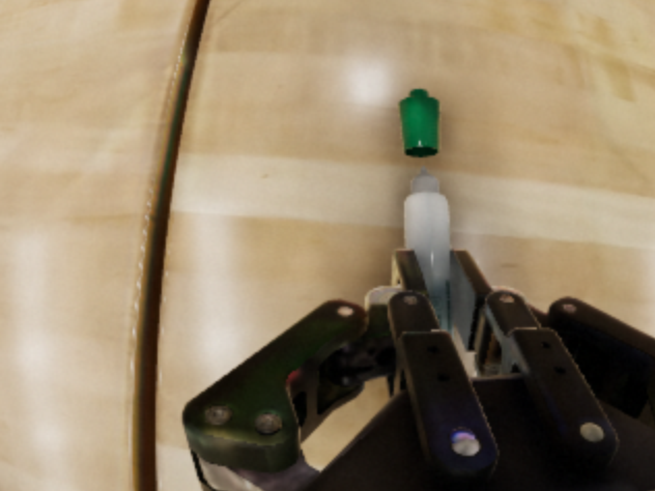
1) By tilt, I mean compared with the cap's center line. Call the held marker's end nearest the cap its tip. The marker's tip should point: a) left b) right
b
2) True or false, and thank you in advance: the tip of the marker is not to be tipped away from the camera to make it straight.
True
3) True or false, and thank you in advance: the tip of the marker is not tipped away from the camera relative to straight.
False
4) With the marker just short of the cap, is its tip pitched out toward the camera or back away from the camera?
Back away from the camera
